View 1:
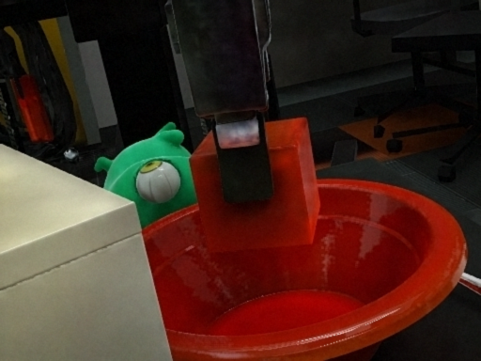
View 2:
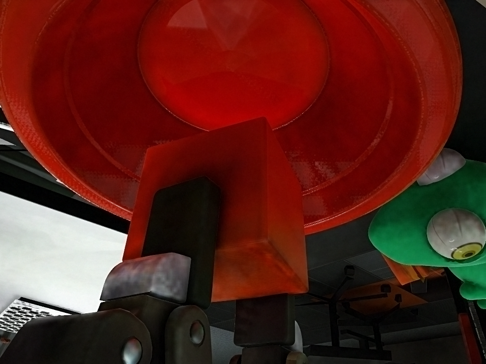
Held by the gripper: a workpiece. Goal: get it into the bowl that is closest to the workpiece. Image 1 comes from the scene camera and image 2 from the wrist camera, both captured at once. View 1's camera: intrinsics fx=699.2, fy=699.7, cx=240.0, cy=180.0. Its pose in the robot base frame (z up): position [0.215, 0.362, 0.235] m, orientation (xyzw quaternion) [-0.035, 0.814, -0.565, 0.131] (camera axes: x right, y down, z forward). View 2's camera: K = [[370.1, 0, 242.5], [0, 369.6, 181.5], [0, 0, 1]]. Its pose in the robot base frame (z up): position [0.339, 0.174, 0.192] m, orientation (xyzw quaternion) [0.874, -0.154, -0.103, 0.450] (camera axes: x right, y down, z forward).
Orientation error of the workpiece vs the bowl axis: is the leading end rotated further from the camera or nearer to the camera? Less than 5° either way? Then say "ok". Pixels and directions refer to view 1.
ok

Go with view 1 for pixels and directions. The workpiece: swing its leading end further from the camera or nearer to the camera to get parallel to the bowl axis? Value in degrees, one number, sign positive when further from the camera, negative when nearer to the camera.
1

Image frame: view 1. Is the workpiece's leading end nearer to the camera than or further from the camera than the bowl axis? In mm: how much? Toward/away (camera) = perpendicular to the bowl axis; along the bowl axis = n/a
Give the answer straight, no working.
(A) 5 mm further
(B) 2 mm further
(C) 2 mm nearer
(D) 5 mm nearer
B

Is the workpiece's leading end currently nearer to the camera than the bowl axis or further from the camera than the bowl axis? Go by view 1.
Further

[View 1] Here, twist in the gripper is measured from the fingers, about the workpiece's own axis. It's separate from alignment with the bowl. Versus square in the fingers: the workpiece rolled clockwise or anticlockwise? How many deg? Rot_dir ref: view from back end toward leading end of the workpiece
Clockwise, 8°
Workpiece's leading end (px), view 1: (267,229)
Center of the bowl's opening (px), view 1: (270,247)
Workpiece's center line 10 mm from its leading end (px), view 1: (263,209)
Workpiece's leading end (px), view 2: (228,167)
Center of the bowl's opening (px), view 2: (227,148)
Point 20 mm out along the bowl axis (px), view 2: (223,188)
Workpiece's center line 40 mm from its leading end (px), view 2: (223,261)
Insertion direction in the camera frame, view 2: [0.04, -0.82, 0.57]
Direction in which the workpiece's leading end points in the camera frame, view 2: [0.03, -0.82, 0.57]
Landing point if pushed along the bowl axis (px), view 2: (230,151)
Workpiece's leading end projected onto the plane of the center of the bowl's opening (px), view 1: (270,245)

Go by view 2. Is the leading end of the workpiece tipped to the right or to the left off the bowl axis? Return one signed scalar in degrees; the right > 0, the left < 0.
-1
